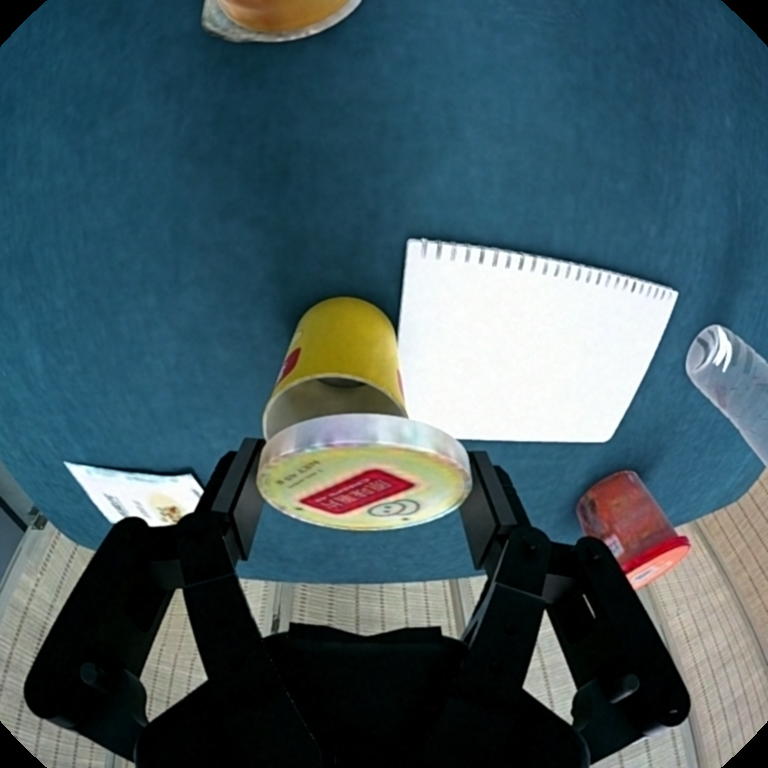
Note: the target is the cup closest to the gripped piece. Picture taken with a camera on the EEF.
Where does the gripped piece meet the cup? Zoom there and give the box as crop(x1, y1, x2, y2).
crop(180, 200, 540, 560)
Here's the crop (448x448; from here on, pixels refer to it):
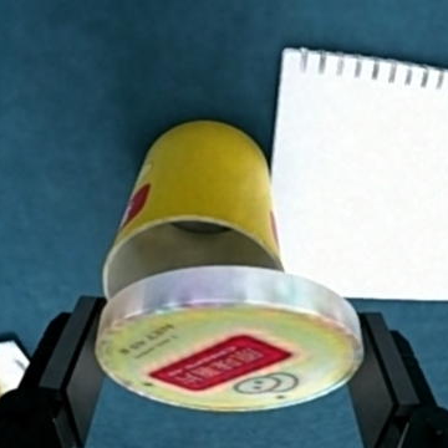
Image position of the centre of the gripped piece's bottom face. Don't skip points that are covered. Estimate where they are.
(229, 341)
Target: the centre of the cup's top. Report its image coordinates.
(194, 294)
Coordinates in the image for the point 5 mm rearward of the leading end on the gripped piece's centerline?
(229, 358)
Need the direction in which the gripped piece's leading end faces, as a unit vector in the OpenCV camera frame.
[-0.02, -0.75, 0.66]
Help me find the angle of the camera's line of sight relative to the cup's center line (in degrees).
44
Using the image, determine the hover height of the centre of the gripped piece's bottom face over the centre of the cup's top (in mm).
35.8
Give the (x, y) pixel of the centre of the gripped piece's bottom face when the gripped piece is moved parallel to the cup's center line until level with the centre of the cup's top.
(229, 259)
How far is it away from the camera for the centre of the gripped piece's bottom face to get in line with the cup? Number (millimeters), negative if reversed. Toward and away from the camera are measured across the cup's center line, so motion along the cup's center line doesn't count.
16.9
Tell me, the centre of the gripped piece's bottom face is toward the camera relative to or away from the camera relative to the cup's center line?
toward
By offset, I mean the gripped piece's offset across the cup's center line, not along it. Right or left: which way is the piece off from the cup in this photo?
It's off to the right.
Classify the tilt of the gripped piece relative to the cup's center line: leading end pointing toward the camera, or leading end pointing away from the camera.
toward
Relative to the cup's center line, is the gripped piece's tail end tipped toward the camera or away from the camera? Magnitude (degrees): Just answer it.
14° away
